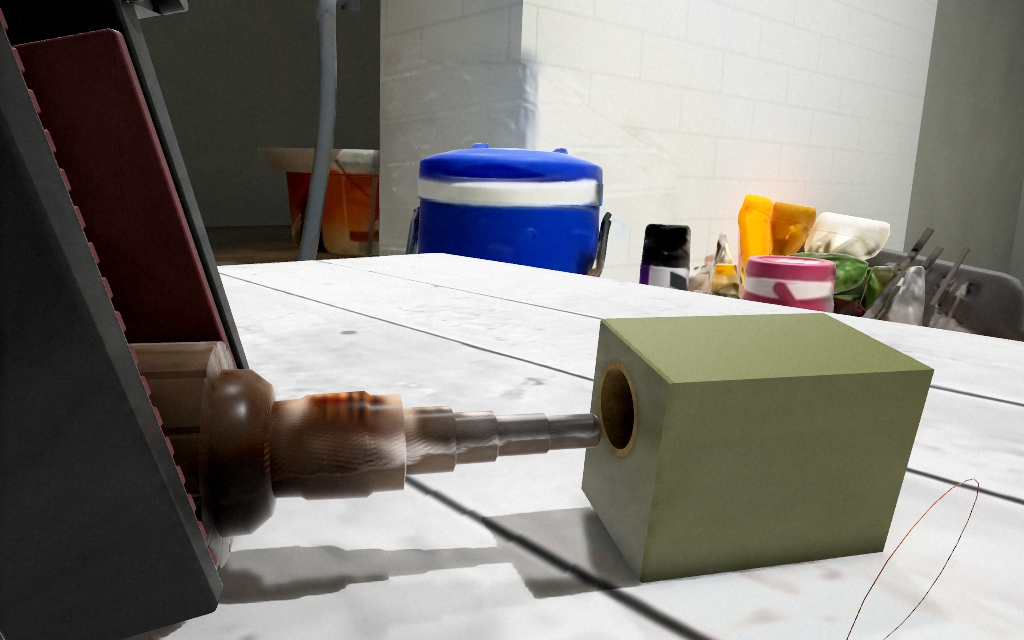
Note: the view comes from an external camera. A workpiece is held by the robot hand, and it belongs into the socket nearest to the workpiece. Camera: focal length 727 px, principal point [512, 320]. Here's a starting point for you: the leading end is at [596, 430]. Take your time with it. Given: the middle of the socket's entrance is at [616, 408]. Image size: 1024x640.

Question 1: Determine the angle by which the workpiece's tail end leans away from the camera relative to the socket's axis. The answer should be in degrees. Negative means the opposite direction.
4
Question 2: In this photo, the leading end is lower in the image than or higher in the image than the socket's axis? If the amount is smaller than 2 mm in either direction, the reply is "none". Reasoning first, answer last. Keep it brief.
Leading end at [596, 430], socket at [616, 408]
Gap along the axis ≈ 4.6 mm
Pushed straight in, it lands at [621, 428]
Its miss has a component of 20.4 px down in the image
Scale that way ≈ 5.9 px/mm
Offset = 20.4 / 5.9 = 3.5 mm
Answer: Lower
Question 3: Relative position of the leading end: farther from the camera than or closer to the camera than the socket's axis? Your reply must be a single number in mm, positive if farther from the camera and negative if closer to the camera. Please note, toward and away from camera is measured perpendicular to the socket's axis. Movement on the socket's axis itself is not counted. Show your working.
Leading end at [596, 430], socket at [616, 408]
Gap along the axis ≈ 4.6 mm
Pushed straight in, it lands at [621, 428]
Its miss has a component of 3.6 px closer to the camera
Scale that way ≈ 2.33 px/mm
Offset = 3.6 / 2.33 = 1.5 mm
Answer: -1.5
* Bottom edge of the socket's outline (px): [620, 449]
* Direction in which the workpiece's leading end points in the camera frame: [0.98, -0.03, 0.21]
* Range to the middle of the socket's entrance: 12.8 cm
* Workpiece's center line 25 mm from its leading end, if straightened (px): [450, 440]
